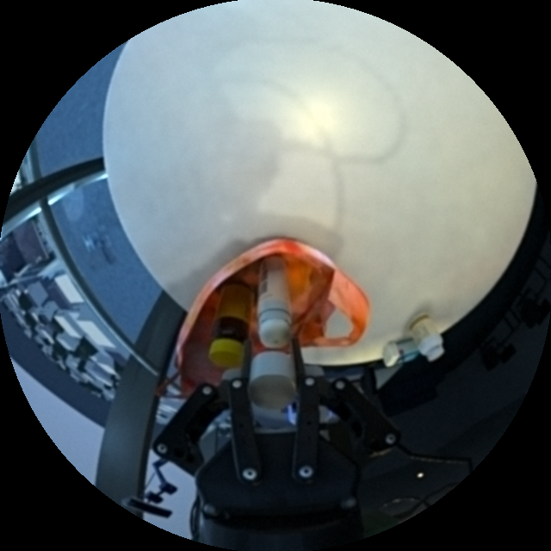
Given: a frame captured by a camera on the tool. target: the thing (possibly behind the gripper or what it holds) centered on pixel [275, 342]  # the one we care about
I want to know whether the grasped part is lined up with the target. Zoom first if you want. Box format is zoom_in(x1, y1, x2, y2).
zoom_in(210, 300, 330, 420)
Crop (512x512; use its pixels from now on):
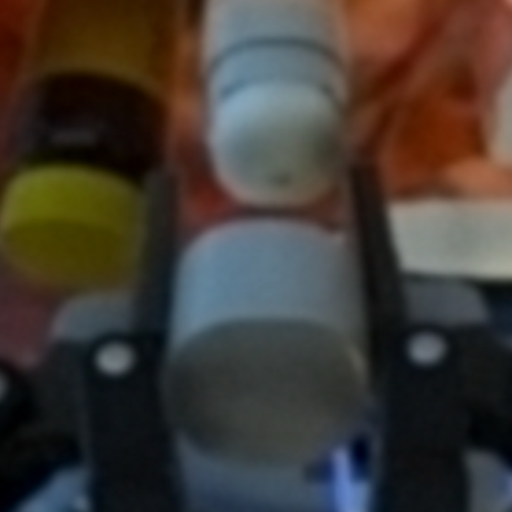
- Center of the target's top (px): (278, 181)
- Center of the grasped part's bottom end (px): (268, 309)
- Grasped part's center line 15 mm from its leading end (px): (269, 375)
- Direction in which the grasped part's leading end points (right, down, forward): [-0.01, -0.33, 0.94]

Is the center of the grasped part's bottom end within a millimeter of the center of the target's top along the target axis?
No
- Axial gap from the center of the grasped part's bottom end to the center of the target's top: 30 mm
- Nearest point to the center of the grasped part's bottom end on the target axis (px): (281, 317)
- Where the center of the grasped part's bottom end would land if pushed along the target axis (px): (267, 170)
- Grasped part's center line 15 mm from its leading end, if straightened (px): (269, 388)

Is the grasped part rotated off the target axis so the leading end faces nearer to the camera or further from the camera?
Further

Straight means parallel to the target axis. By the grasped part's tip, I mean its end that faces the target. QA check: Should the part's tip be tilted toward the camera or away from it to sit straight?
The tip should be tilted 18° toward the camera.

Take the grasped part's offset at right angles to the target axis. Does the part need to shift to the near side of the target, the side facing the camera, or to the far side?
far

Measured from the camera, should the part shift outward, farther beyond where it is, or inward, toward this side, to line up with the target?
Outward

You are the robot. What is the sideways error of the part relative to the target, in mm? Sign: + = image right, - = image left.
-2 mm

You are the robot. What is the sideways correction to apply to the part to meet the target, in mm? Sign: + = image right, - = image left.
+2 mm
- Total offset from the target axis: 5 mm
